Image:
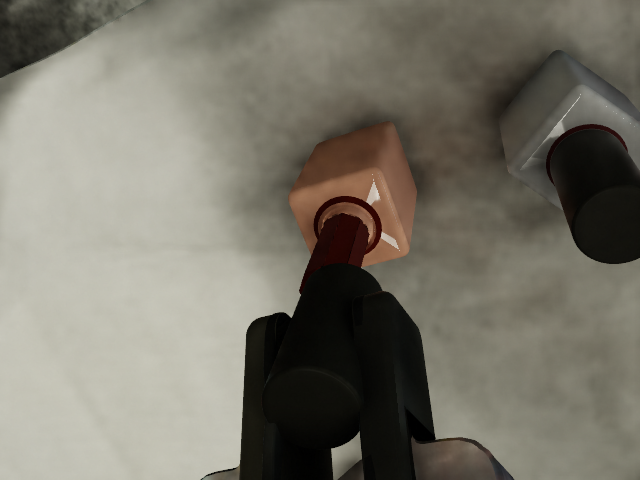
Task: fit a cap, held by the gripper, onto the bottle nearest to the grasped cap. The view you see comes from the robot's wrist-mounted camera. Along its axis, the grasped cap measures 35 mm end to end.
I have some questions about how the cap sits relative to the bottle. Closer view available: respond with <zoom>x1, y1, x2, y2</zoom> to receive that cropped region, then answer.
<zoom>210, 190, 470, 450</zoom>
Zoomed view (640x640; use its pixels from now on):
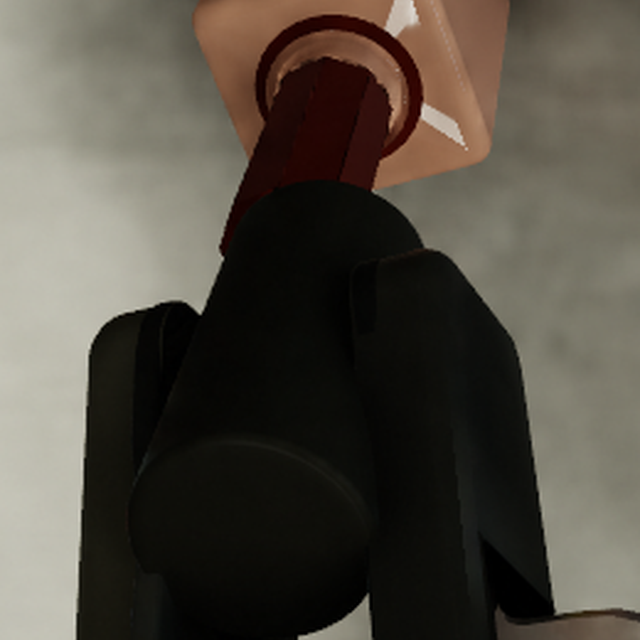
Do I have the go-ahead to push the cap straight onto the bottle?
No. Move the cap 0.0039 m to the left and 0.0061 m away from the viewer. Then push it straight on.
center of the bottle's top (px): (287, 247)
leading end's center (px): (328, 267)
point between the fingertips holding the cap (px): (309, 337)
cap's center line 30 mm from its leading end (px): (263, 497)
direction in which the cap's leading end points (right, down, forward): [0.18, -0.44, 0.88]
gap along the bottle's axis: 0.0105 m
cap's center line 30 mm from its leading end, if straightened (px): (263, 503)
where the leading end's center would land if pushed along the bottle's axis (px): (346, 205)
